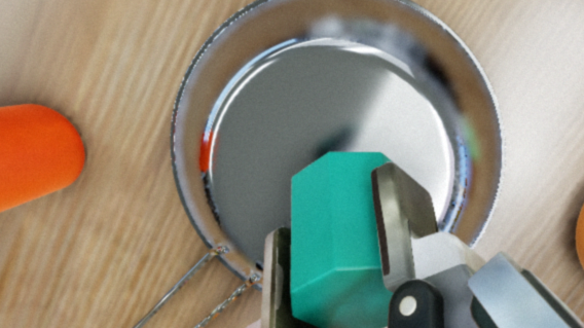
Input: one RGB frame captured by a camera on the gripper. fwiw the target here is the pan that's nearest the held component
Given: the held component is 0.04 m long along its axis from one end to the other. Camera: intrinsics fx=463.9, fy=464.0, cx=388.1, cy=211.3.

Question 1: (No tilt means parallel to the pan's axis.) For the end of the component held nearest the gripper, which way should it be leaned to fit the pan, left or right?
left

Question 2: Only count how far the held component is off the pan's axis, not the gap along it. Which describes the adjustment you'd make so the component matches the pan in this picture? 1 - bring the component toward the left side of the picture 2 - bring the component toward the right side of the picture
1

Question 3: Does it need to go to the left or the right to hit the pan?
left

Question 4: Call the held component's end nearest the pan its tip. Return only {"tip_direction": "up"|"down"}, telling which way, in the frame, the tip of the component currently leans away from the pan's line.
{"tip_direction": "up"}

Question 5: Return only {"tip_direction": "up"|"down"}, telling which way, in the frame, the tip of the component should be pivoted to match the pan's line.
{"tip_direction": "down"}

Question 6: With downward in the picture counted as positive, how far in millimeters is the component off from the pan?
+1.4 mm

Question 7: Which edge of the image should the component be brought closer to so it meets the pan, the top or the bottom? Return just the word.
top
